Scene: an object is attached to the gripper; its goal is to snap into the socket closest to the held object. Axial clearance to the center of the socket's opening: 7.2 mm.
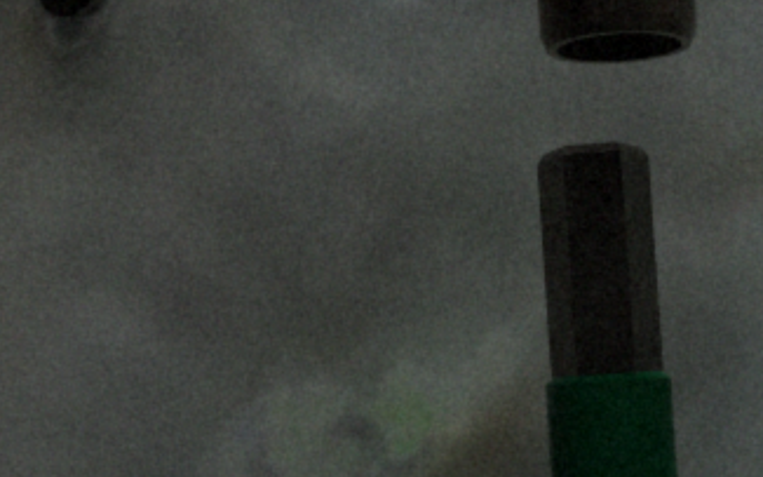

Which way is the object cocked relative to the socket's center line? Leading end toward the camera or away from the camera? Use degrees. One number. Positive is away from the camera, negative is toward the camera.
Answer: +1
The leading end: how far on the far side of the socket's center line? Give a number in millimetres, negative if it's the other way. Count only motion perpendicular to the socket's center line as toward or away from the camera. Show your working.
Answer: Leading end at (592, 150), socket at (619, 47)
Gap along the axis ≈ 7.2 mm
Pushed straight in, it lands at (587, 63)
Its miss has a component of 14.0 px away from the camera
Scale that way ≈ 2.66 px/mm
Offset = 14.0 / 2.66 = 5.3 mm
Final answer: +5.3
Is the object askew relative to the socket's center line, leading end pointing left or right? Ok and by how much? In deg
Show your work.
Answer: Leading end at (592, 150)
20 mm back along its center line: (608, 393)
If it were straight, that would be at (605, 393)
The difference has a component of 3.4 px right
At about 12.2 px/mm, that's 3.4 / 12.2 = 0.3 mm
Its tail end leans asin(0.3 / 20) = 1° that way, so its leading end points left
Final answer: left, 1°
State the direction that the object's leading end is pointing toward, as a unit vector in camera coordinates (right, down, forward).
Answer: [-0.07, -1.00, 0.03]
